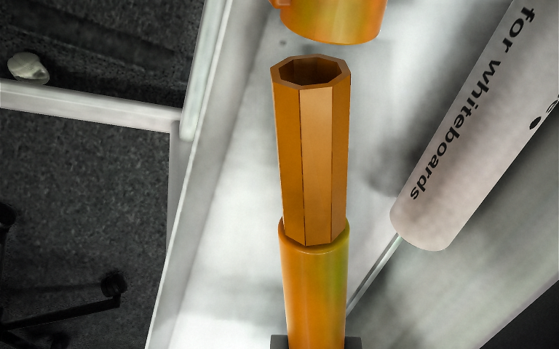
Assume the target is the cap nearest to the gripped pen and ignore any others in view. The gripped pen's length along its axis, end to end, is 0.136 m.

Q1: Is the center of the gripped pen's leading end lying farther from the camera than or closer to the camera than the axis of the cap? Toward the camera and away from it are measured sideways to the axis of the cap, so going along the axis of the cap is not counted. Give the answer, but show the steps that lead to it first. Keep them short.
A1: Leading end at (309, 70), cap at (329, 22)
Gap along the axis ≈ 7.2 mm
Pushed straight in, it lands at (317, 29)
Its miss has a component of 8.4 px closer to the camera
Scale that way ≈ 2.5 px/mm
Offset = 8.4 / 2.5 = 3.4 mm
Final answer: Closer
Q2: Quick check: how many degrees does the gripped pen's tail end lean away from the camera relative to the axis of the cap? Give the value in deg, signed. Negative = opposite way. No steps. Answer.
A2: -1
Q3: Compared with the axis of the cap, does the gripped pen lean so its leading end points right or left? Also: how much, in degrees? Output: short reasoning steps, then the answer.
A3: Leading end at (309, 70)
50 mm back along its center line: (314, 266)
If it were straight, that would be at (276, 257)
The difference has a component of 39.1 px right
At about 4.2 px/mm, that's 39.1 / 4.2 = 9.3 mm
Its tail end leans asin(9.3 / 50) = 11° that way, so its leading end points left
Final answer: Left, 11°
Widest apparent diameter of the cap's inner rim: 92 px
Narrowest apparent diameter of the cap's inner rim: 36 px
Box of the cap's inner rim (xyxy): [283, 5, 374, 43]
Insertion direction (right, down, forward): [0.12, -0.74, -0.66]
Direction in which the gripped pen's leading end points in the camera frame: [-0.06, -0.78, -0.62]
